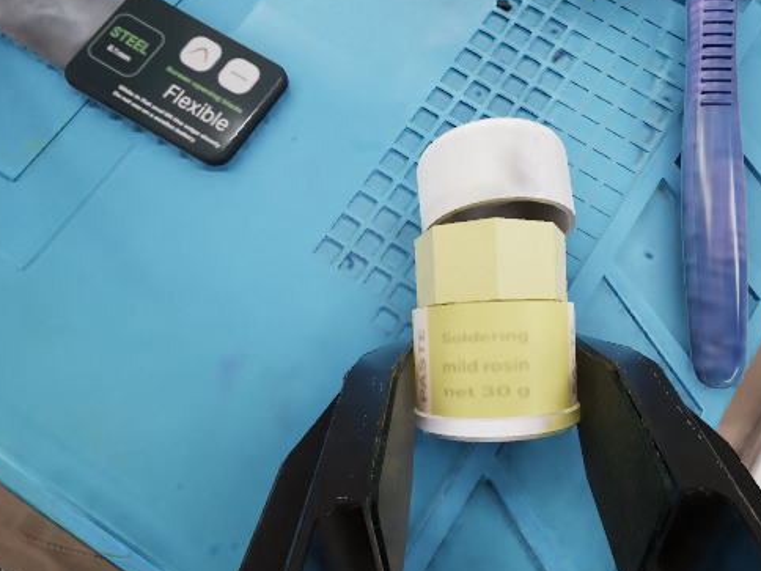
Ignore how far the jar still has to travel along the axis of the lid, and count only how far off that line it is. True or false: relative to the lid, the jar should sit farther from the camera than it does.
True
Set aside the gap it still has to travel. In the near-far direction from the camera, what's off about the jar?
It's too near the camera.
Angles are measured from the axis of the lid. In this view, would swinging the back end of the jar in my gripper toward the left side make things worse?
Yes
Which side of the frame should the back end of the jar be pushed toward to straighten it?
Right
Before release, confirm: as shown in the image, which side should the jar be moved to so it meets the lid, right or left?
Right
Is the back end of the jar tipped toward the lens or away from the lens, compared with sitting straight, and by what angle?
Away from the lens, 11°
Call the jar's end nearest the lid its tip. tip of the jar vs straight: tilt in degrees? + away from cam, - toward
-11°
